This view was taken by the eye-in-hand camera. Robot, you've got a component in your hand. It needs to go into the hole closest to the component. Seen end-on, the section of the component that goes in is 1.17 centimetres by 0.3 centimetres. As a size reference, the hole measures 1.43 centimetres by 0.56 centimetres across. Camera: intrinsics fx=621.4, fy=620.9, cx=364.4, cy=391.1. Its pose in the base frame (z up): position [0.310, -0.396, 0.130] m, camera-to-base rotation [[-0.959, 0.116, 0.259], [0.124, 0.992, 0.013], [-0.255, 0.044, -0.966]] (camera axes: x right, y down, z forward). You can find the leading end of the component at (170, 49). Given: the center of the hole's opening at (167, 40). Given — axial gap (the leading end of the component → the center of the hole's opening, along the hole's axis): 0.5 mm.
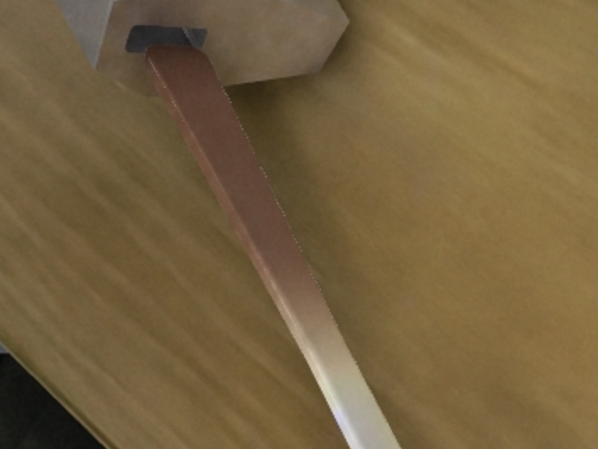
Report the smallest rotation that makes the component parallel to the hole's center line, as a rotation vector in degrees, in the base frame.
[-2, -1, 2]

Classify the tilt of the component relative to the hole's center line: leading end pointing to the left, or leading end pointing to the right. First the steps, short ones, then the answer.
Leading end at (170, 49)
50 mm back along its center line: (301, 303)
If it were straight, that would be at (313, 299)
The difference has a component of 12.4 px to the left
At about 6.18 px/mm, that's 12.4 / 6.18 = 2.0 mm
Its rear end leans asin(2.0 / 50) = 2° that way, so its leading end points to the right
Answer: Right

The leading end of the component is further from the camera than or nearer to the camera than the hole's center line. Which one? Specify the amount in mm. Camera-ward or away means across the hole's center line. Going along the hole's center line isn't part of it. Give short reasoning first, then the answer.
Leading end at (170, 49), hole at (167, 40)
Gap along the axis ≈ 0.5 mm
Pushed straight in, it lands at (169, 46)
Its miss has a component of 6.4 px further from the camera
Scale that way ≈ 4.32 px/mm
Offset = 6.4 / 4.32 = 1.5 mm
Answer: Further, 1.5 mm

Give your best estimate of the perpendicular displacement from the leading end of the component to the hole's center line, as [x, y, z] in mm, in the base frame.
[-0.5, -0.2, 1.4]

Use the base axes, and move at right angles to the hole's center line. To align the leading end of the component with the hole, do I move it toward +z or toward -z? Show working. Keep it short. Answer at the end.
Move to the right ≈ 0.2 mm, along [-0.89, -0.38, -0.24]
Move further from the camera ≈ -1.5 mm, along [0.22, 0.10, -0.97]
z: 0.2 × -0.24 + -1.5 × -0.97 = 1.4 mm
Answer: +z

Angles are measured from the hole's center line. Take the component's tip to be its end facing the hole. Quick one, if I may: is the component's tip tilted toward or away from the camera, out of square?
Away

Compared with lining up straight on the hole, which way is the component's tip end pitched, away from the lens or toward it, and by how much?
Away from the lens, 2°
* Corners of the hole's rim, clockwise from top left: (131, 24), (209, 29), (198, 54), (123, 52)
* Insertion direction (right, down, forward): [-0.49, -0.87, 0.09]
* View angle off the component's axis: 51 degrees
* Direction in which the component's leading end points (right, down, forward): [-0.46, -0.88, 0.12]
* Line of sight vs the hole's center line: 52 degrees
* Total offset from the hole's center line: 1.5 mm
